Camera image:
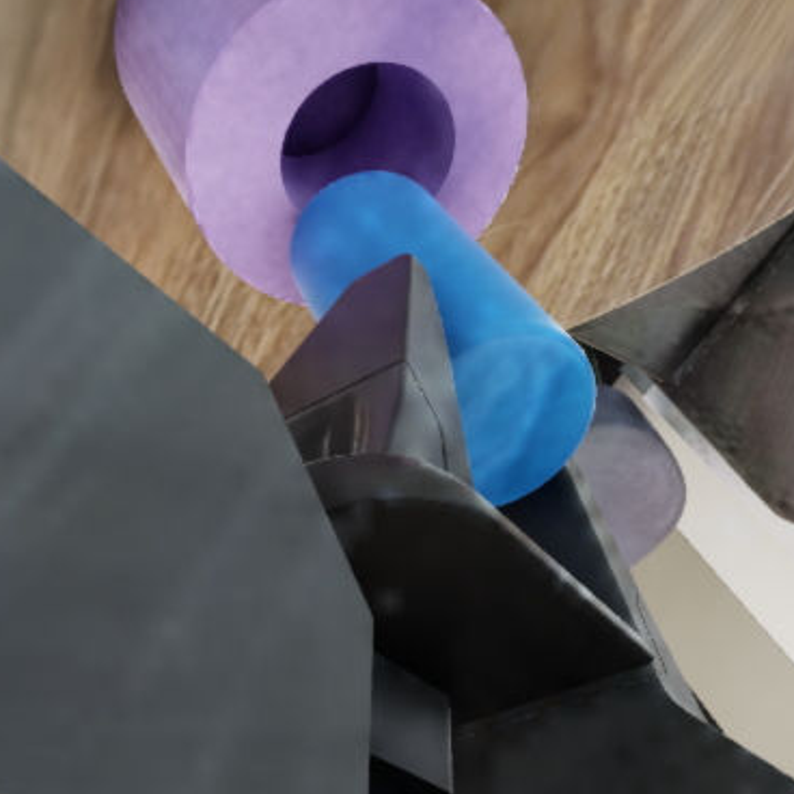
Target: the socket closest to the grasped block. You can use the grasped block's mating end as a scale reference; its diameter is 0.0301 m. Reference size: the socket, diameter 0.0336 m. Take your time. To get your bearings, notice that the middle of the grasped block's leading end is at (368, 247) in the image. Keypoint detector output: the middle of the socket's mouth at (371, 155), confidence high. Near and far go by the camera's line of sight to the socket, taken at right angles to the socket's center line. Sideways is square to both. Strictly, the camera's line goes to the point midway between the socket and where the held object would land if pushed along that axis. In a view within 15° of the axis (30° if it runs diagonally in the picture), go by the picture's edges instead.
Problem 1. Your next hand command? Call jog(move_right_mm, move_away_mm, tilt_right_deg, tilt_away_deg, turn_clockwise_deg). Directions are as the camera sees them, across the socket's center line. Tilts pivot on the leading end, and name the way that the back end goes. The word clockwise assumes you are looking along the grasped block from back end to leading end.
jog(11.2, -11.5, 0, 9, 0)
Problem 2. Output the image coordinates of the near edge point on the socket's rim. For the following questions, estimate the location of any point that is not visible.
(316, 87)
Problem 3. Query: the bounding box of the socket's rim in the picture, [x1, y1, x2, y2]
[280, 62, 454, 238]
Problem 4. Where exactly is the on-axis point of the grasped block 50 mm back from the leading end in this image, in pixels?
(473, 389)
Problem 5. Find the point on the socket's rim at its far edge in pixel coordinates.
(418, 214)
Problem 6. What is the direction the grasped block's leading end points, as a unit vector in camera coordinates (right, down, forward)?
[-0.40, -0.50, 0.77]
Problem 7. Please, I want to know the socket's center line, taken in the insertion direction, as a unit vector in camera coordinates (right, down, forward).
[-0.48, -0.58, 0.66]
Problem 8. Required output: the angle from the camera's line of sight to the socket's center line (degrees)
34°
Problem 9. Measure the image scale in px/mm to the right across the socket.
5.6
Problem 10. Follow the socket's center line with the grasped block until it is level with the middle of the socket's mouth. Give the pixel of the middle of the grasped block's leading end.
(358, 235)
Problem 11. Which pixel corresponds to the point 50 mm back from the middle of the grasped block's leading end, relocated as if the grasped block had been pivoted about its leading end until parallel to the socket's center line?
(499, 413)
